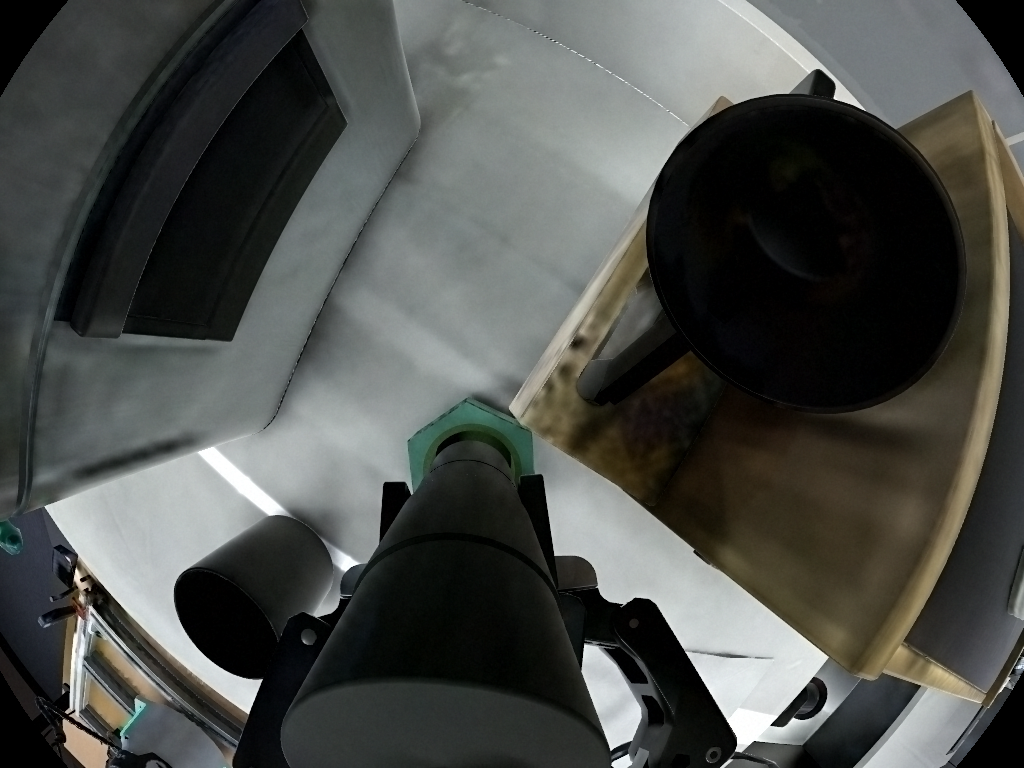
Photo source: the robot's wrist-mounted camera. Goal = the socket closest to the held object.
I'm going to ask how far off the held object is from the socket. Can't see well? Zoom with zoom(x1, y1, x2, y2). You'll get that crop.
zoom(350, 340, 700, 690)
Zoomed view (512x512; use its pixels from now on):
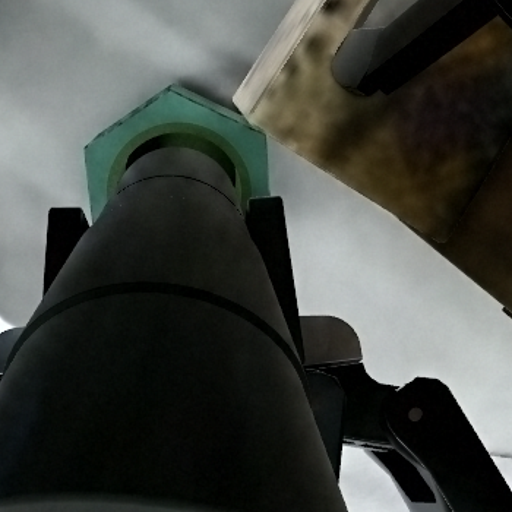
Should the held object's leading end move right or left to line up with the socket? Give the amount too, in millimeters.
0.7 mm right
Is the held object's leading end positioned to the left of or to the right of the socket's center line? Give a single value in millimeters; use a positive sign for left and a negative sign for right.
0.7
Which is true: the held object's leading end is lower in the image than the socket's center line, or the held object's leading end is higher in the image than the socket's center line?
Lower
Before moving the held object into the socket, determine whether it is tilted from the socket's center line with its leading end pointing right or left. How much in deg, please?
0°
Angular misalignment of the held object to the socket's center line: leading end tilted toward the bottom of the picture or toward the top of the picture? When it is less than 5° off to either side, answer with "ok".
ok
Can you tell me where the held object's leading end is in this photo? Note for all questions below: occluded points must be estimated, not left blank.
x=175, y=206
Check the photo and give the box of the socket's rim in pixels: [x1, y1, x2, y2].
[116, 132, 241, 252]
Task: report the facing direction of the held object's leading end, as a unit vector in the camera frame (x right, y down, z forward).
[-0.08, 0.00, 1.00]
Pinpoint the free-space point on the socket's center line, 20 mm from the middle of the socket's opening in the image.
x=177, y=210
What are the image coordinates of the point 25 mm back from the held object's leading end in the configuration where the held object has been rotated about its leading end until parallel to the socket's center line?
x=173, y=231
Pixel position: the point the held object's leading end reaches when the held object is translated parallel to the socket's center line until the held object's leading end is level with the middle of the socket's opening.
x=176, y=196
